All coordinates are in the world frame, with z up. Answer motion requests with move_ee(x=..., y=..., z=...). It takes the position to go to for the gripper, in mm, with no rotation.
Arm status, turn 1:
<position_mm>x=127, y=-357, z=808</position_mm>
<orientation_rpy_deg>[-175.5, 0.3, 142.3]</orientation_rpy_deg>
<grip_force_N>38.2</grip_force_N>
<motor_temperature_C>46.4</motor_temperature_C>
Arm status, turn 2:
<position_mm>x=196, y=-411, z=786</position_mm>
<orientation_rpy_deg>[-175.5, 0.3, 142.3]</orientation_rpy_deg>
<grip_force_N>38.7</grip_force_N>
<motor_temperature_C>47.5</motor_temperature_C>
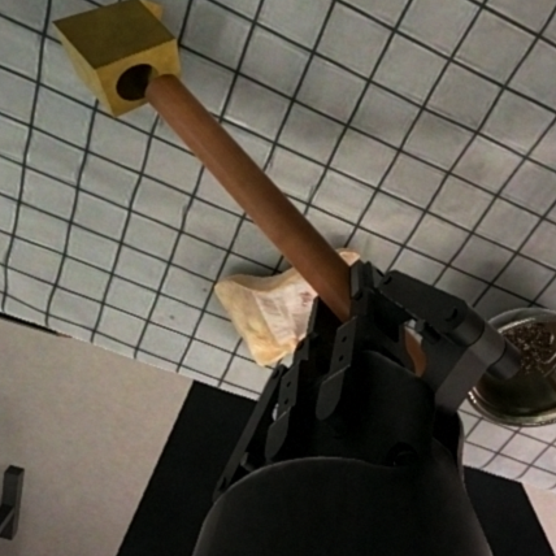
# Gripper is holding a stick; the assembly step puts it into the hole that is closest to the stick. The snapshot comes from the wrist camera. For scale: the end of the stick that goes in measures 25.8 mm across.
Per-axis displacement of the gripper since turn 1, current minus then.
x=69, y=-54, z=-22

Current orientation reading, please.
[-175.5, 0.3, 142.3]
